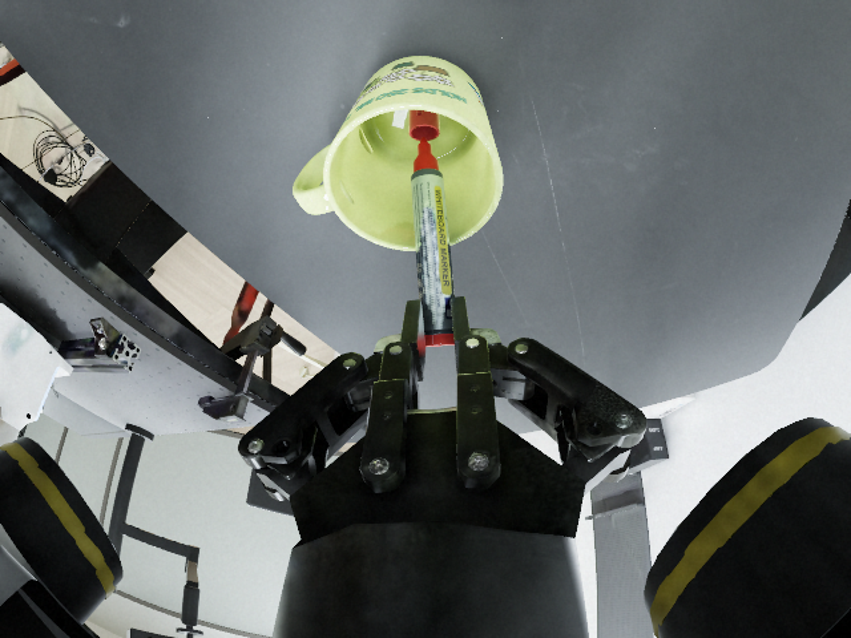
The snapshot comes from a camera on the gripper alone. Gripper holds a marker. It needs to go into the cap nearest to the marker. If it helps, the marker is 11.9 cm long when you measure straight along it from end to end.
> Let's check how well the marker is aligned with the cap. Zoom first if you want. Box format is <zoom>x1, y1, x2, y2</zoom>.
<zoom>340, 90, 480, 230</zoom>
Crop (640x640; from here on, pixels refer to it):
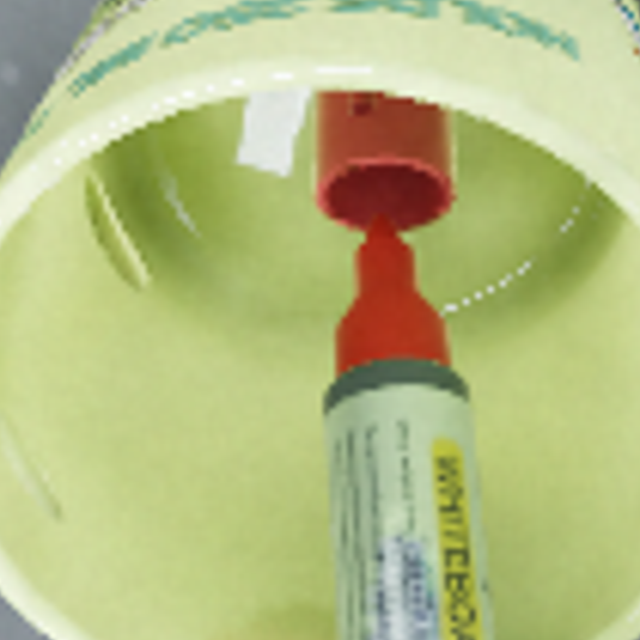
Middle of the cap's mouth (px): (385, 197)
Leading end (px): (380, 213)
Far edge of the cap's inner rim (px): (385, 228)
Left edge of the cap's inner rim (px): (324, 198)
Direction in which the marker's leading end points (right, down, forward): [-0.07, -0.99, 0.10]
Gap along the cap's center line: 1.6 mm
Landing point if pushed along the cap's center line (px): (380, 203)
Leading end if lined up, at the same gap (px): (385, 207)
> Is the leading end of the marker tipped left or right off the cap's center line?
Left
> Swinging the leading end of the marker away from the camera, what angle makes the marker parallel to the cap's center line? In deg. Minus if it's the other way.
-1
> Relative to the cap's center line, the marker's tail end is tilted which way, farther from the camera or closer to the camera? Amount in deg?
1° closer
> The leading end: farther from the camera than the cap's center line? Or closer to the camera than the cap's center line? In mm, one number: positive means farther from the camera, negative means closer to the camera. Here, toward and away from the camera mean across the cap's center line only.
1.5
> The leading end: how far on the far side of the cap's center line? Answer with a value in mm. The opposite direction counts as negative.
1.5
